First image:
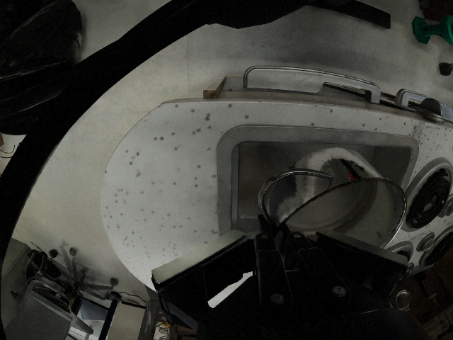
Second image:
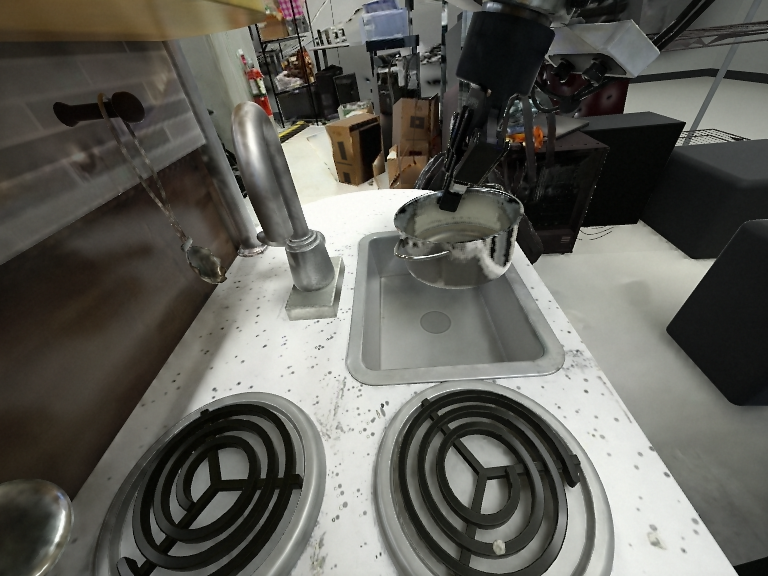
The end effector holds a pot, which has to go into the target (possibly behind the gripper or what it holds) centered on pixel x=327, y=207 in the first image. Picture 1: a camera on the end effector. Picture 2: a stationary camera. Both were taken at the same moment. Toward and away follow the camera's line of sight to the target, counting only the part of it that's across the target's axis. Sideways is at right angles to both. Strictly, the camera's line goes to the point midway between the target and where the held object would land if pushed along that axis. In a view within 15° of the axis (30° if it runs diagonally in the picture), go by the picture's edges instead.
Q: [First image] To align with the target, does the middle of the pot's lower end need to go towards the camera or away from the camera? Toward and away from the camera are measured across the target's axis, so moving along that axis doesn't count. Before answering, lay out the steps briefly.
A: The first image: leading end at [321, 195], target at [327, 207]
The second image: leading end at [456, 260], target at [435, 282]
Let g be the gap along the axis, d the offset away from the first image's camera, and s the offset to the right in the first image
s ≈ 1.3 mm
In the first image it looks -13.9 mm out along the axis: 0.72 g + 0.69 d = -13.9
In the second image it looks 24.9 mm out along the axis: 0.78 g - 0.46 d - 0.42 s = 24.9
Solving: g = 12.8 mm, d = -33.5 mm
=> away
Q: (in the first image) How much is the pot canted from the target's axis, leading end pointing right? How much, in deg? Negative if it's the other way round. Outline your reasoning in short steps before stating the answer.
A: Leading end at [321, 195]
30 mm back along its center line: [331, 215]
If it were straight, that would be at [332, 213]
The difference has a component of 2.3 px left
At about 1.07 px/mm, that's 2.3 / 1.07 = 2.1 mm
Its back end leans asin(2.1 / 30) = 4° that way, so its leading end points right
=> 4
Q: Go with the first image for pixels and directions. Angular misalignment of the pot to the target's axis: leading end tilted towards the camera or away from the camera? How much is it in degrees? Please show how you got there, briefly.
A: Leading end at [321, 195]
30 mm back along its center line: [331, 215]
If it were straight, that would be at [332, 213]
The difference has a component of 0.9 px away from the camera
At about 0.7 px/mm, that's 0.9 / 0.7 = 1.3 mm
Its back end leans asin(1.3 / 30) = 2° that way, so its leading end points towards the camera
=> towards, 2 degrees
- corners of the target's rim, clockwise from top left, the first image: [231, 141], [413, 148], [373, 242], [231, 255]
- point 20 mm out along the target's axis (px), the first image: [333, 218]
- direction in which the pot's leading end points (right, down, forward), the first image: [0.04, -0.54, 0.84]
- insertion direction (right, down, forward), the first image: [0.02, -0.47, 0.88]
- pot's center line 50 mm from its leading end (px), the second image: [455, 221]
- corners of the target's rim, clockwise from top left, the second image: [369, 237], [480, 228], [550, 359], [361, 371]
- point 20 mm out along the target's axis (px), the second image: [435, 267]
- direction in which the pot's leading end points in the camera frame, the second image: [0.17, 0.78, 0.61]
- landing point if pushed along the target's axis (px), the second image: [456, 269]
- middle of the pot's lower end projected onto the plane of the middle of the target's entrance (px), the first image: [317, 188]
